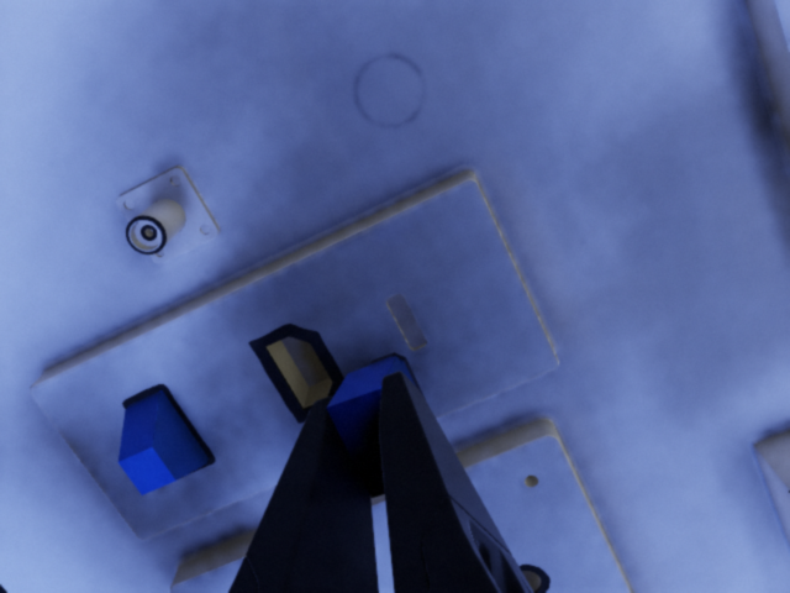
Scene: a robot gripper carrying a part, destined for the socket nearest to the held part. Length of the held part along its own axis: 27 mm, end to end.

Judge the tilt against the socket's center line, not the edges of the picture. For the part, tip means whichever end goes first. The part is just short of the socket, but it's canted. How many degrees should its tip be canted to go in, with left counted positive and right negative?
+11°
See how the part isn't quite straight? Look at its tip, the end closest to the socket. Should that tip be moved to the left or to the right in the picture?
Left
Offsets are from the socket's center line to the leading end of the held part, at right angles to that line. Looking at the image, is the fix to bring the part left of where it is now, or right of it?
The fix is to bring it left.
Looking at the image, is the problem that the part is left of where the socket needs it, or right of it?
It's right of it.
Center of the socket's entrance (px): [302, 372]
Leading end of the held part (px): [401, 387]
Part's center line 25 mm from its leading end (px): [377, 440]
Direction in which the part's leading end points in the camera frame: [0.20, -0.31, 0.93]
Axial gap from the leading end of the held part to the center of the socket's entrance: 4.4 mm
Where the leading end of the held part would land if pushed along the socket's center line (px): [401, 378]
